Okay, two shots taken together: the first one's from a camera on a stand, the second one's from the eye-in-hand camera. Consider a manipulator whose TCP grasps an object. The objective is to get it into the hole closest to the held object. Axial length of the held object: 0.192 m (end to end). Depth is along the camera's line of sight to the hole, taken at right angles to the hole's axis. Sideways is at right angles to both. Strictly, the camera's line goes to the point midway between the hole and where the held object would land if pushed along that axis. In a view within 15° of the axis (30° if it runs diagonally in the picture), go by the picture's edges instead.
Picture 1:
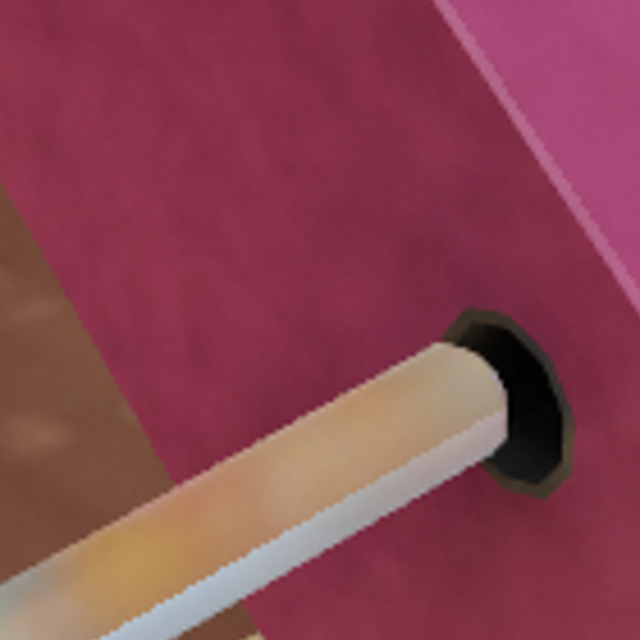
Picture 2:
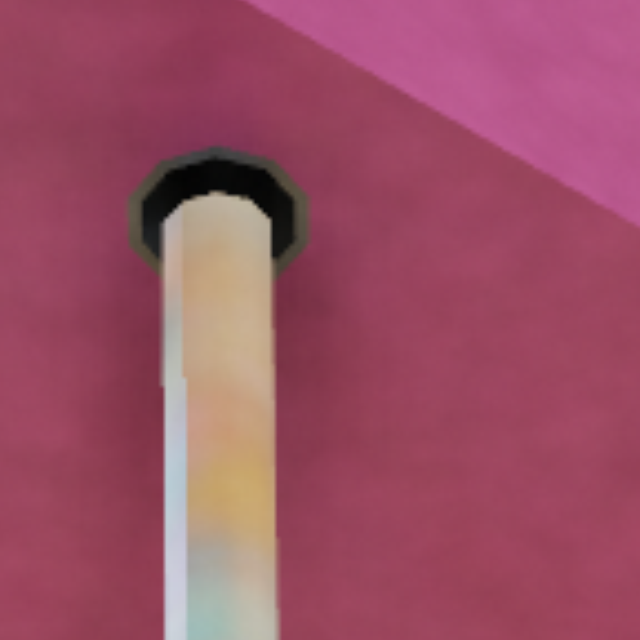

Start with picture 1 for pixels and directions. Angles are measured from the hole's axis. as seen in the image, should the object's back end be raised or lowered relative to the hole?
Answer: it should be raised.

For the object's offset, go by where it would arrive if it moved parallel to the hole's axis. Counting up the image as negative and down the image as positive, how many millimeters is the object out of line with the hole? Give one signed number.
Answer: -1 mm

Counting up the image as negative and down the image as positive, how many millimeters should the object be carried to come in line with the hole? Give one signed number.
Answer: +1 mm

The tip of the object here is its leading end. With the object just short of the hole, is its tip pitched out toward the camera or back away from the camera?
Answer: Out toward the camera

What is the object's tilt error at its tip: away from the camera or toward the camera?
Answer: The tip is off by 4° toward the camera.

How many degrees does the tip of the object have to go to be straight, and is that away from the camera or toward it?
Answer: 4°, away from the camera

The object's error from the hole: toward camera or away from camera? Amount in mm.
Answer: Toward camera, 1 mm.
